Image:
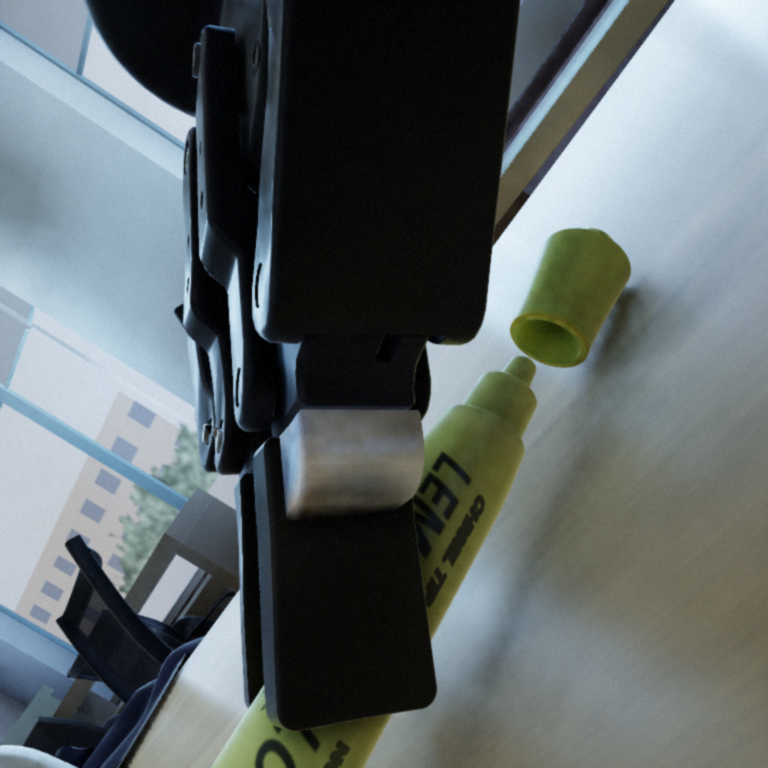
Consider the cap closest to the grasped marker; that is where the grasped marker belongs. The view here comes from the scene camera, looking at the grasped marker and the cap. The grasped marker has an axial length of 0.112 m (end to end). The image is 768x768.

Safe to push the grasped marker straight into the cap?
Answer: Not yet. Swing the grasped marker's back end 3.8° to the right and 2.6° away from the viewer, pivoting on its leading end. Move the grasped marker 2.1 mm to the right. Then guide it straight in.
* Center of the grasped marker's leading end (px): [528, 357]
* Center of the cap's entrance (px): [547, 342]
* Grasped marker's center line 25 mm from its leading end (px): [468, 459]
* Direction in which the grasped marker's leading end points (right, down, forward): [0.51, -0.73, 0.46]
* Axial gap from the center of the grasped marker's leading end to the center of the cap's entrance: 5.4 mm
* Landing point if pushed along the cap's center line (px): [538, 336]
